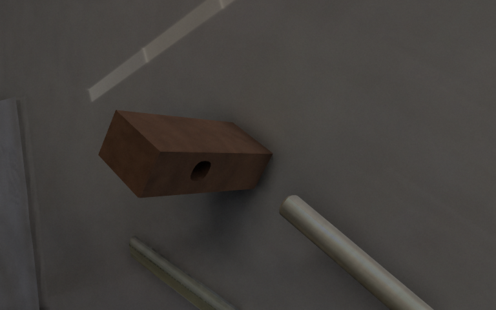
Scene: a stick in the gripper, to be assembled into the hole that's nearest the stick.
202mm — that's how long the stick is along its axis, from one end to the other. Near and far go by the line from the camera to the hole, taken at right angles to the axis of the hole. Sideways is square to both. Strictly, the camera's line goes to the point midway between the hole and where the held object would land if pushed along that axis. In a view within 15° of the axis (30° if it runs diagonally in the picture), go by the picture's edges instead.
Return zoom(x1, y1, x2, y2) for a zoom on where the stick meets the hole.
zoom(140, 80, 370, 310)
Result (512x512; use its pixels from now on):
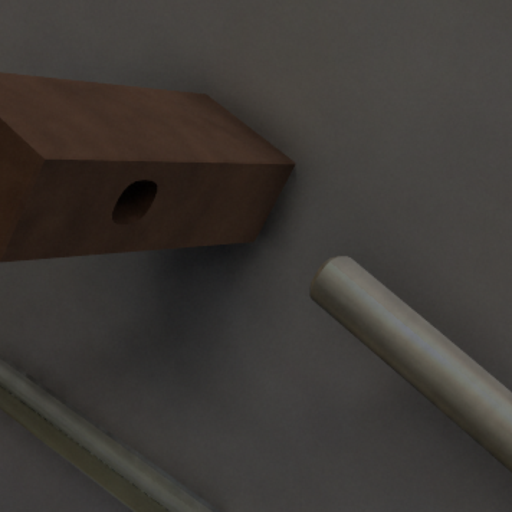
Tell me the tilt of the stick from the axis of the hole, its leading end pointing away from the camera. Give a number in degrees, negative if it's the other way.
1
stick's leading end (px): (326, 274)
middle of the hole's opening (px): (134, 202)
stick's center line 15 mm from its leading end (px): (417, 349)
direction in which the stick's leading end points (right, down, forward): [-0.66, -0.53, 0.53]
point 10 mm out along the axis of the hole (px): (180, 243)
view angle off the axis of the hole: 56°
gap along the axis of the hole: 29.1 mm
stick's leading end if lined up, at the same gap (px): (278, 332)
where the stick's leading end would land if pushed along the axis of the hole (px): (177, 150)
